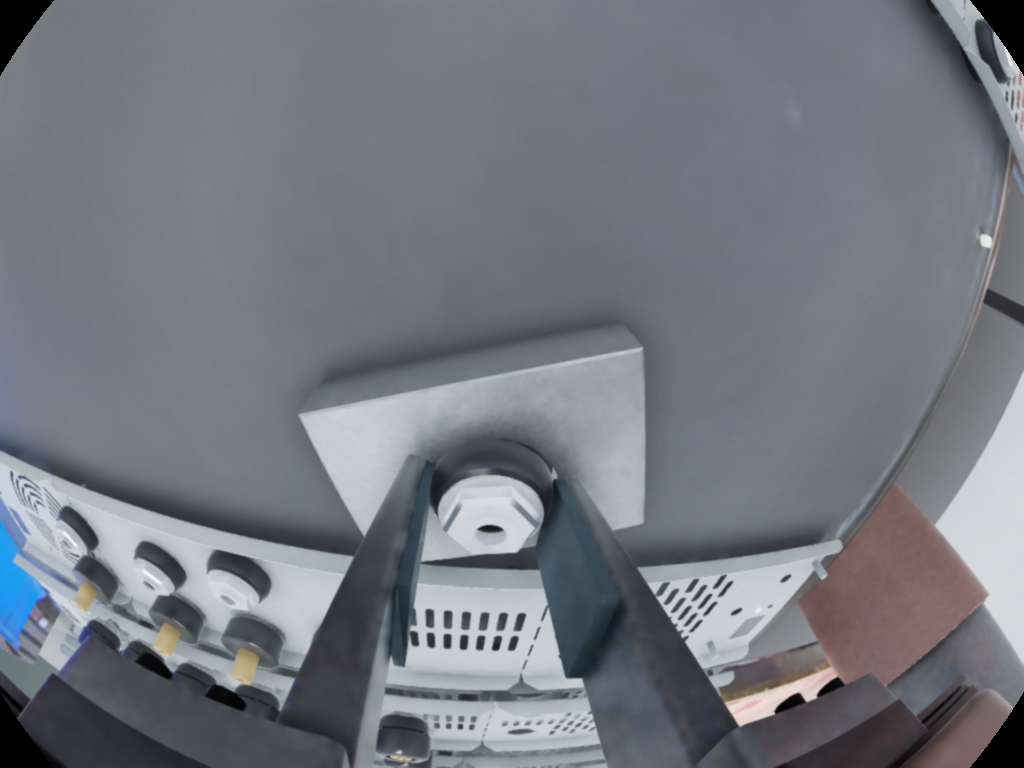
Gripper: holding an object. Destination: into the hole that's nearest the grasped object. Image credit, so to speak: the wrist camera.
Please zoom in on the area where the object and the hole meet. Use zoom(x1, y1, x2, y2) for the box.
zoom(370, 300, 650, 580)
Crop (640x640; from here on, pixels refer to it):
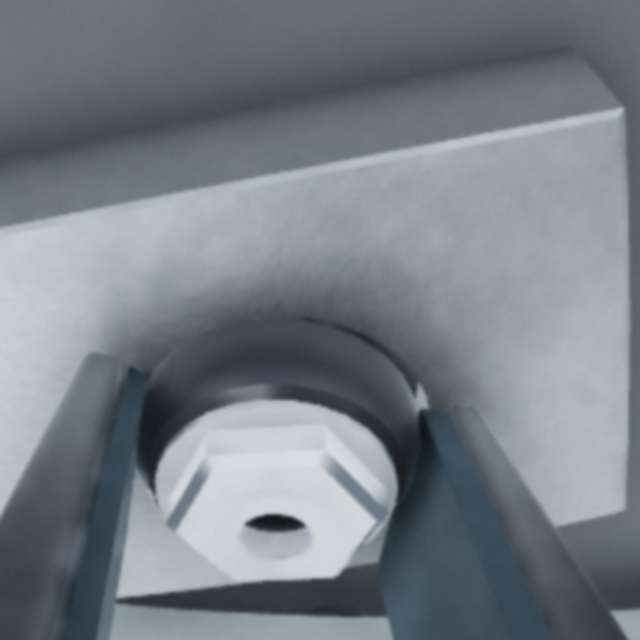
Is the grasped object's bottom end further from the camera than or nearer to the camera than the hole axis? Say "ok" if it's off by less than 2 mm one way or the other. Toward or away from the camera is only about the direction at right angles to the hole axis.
Nearer
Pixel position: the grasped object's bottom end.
(277, 429)
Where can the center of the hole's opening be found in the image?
(282, 436)
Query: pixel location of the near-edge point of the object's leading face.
(274, 318)
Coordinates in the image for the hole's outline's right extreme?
(430, 430)
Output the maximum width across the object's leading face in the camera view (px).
278
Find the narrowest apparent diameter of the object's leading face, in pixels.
200
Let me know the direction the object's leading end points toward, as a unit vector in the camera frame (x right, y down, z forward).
[-0.02, -0.49, 0.87]
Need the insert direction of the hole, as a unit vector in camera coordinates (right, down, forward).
[-0.06, -0.47, 0.88]
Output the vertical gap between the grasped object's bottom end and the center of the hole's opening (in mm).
4.0
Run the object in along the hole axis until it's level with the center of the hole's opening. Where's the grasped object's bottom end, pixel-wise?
(277, 405)
